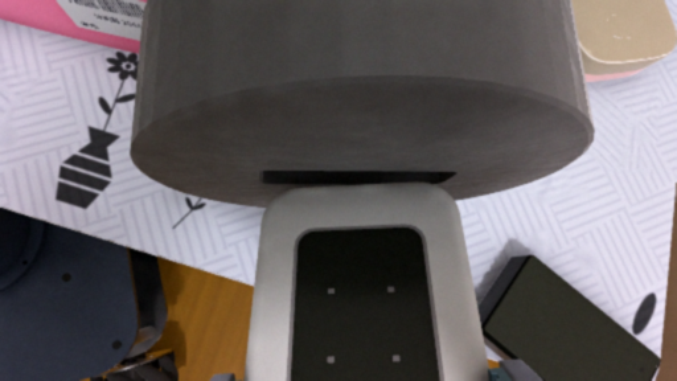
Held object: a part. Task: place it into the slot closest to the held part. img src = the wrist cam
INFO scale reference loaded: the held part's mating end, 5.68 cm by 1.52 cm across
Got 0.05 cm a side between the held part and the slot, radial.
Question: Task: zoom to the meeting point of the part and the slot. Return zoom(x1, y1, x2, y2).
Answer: zoom(200, 21, 560, 381)
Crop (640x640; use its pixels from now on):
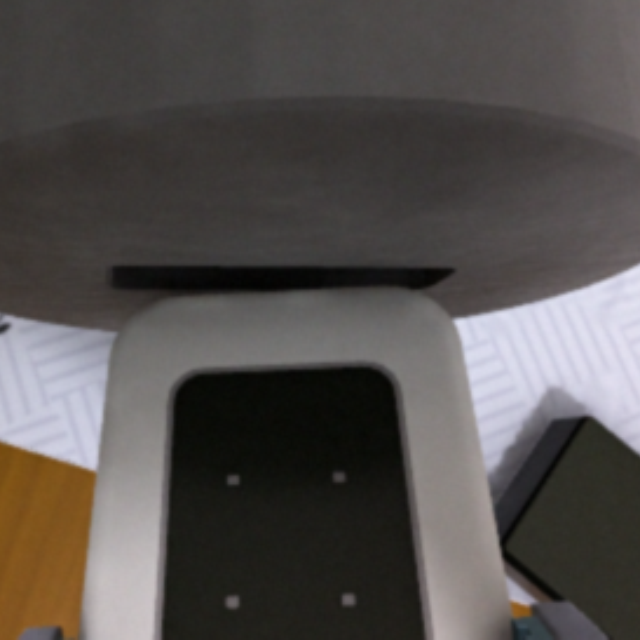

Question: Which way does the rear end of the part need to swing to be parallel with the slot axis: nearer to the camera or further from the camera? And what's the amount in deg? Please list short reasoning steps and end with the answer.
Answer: If it were straight, the part would be seen about 78° from end-on
It's seen about 59° from end-on
Its rear end leans 78 - 59 = 19° nearer to the camera, so its leading end points further from the camera
Final answer: 19 degrees further

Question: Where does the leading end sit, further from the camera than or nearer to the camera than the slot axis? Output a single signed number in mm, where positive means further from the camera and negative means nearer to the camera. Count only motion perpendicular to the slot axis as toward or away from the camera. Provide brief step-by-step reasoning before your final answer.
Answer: Leading end at (281, 307), slot at (278, 279)
Gap along the axis ≈ 3.6 mm
Pushed straight in, it lands at (280, 287)
Its miss has a component of 7.9 px further from the camera
Scale that way ≈ 1.38 px/mm
Offset = 7.9 / 1.38 = 5.7 mm
Final answer: 5.7

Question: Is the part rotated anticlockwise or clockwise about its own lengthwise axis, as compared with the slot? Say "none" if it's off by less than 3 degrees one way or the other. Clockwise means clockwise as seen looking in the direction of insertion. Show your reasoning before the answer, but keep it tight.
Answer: Across its leading end, its midline runs from (154, 313) to (412, 300)
Matched to the slot, that would run from (151, 299) to (407, 313)
So it's rolled about 11° anticlockwise
Final answer: anticlockwise

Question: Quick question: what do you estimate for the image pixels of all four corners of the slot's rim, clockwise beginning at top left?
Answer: (99, 265), (462, 267), (426, 290), (108, 290)

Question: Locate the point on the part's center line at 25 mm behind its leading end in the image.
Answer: (286, 444)

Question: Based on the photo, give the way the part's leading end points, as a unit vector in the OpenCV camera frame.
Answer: [0.00, -0.85, 0.52]

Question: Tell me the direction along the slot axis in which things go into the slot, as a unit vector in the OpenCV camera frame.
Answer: [-0.03, -0.98, 0.21]
